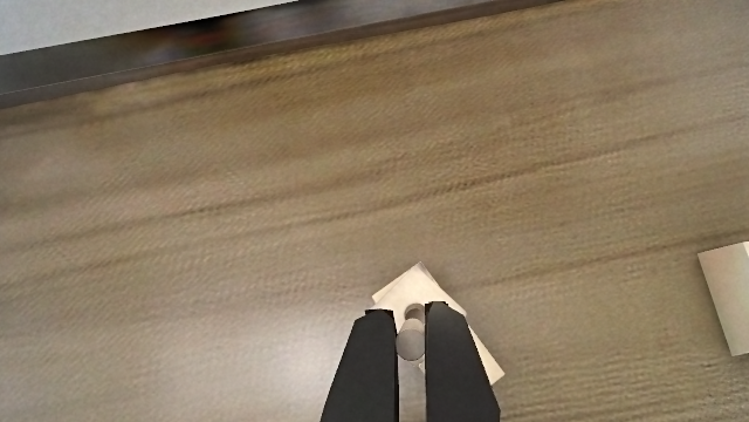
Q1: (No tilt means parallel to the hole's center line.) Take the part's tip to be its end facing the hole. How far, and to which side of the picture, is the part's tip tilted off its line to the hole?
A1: 2° to the right
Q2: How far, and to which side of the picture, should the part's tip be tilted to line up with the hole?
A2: 2° to the left
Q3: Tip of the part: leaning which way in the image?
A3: Right
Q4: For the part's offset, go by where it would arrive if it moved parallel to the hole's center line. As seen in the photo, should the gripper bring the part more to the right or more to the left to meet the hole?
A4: It should bring it more to the right.
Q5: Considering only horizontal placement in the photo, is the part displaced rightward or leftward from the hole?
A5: It's displaced leftward.
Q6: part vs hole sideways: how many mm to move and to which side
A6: 1.5 mm, right
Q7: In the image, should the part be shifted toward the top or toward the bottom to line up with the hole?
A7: Toward the top
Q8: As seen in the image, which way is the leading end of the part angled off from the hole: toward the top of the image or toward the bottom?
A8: top
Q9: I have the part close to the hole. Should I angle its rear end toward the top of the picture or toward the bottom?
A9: Top
